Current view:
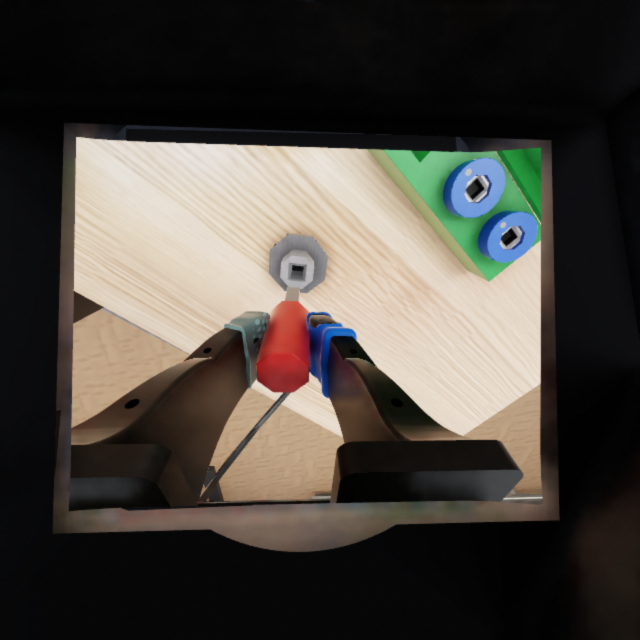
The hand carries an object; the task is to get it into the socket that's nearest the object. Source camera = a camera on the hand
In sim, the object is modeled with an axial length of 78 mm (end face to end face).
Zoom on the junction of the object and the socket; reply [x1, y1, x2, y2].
[240, 240, 340, 340]
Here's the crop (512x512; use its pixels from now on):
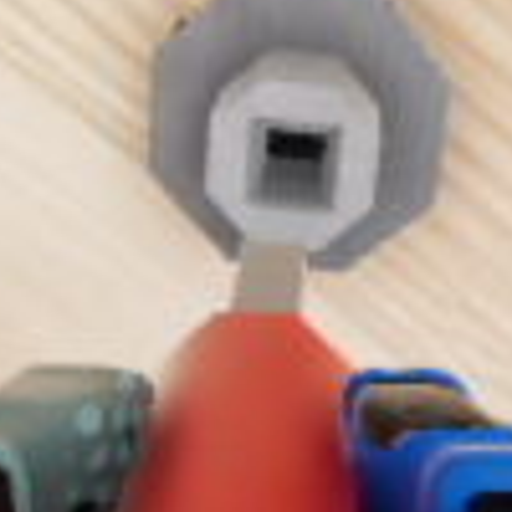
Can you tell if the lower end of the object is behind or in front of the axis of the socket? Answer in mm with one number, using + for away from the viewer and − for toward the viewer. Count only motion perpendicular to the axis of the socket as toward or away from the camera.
+3.3
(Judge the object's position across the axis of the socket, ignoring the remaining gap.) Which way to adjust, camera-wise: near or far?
Near.
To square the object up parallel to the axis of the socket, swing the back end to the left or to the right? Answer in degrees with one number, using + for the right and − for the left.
-1
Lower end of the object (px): (274, 265)
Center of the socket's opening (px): (292, 166)
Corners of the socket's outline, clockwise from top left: (252, 120), (338, 130), (330, 211), (246, 202)
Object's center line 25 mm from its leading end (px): (262, 356)
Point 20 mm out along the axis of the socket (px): (285, 211)
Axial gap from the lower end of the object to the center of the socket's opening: 31.0 mm
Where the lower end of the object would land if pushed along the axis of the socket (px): (286, 188)
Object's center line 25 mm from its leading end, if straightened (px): (261, 350)
